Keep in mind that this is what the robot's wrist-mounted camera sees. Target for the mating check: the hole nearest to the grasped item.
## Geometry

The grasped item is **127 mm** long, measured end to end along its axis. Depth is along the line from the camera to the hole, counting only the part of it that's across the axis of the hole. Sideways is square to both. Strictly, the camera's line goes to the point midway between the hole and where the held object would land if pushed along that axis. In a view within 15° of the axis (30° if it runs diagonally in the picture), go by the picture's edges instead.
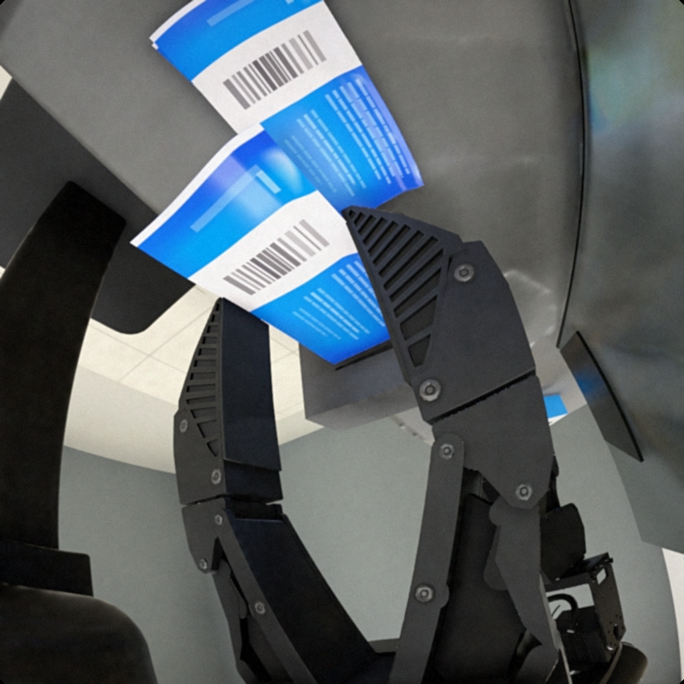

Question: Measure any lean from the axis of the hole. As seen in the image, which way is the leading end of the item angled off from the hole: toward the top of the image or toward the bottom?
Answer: top
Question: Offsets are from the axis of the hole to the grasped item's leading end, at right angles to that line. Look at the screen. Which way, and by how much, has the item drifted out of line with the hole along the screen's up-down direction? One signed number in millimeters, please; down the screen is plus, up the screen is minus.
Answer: -2 mm
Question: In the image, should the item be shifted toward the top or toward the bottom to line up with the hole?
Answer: Toward the bottom
